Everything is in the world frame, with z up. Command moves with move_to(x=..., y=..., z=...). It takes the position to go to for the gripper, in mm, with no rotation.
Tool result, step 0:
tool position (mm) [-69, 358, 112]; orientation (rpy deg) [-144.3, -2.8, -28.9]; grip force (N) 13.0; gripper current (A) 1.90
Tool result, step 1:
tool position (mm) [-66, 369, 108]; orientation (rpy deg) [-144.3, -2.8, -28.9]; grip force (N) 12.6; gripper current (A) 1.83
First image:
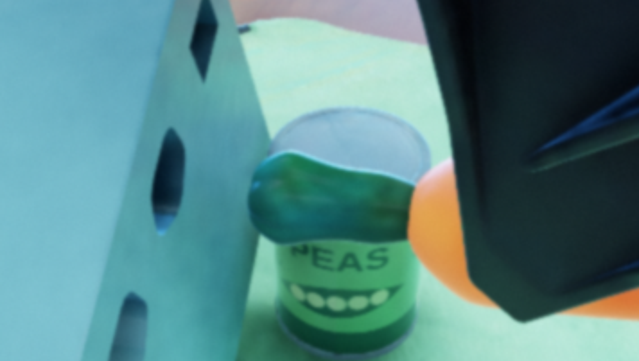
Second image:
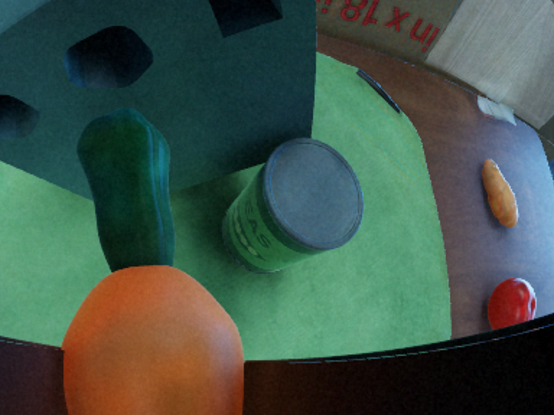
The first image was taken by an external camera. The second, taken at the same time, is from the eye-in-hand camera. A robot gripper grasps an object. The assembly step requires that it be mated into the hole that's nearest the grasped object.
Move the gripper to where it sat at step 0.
move_to(x=-69, y=358, z=112)
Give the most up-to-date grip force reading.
12.6 N
